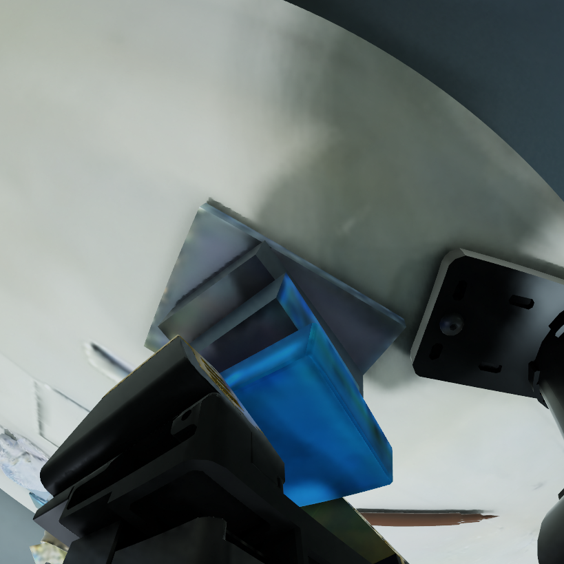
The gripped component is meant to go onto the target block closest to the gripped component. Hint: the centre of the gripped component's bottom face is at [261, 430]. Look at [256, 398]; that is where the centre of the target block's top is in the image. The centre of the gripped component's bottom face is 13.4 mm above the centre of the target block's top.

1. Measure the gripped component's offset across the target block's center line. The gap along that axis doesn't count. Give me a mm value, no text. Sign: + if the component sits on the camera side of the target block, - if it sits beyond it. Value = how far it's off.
-4.6
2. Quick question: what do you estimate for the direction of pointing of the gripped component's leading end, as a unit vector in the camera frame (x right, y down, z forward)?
[0.25, -0.50, 0.83]
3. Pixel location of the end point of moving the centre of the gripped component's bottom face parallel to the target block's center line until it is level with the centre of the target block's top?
[267, 409]
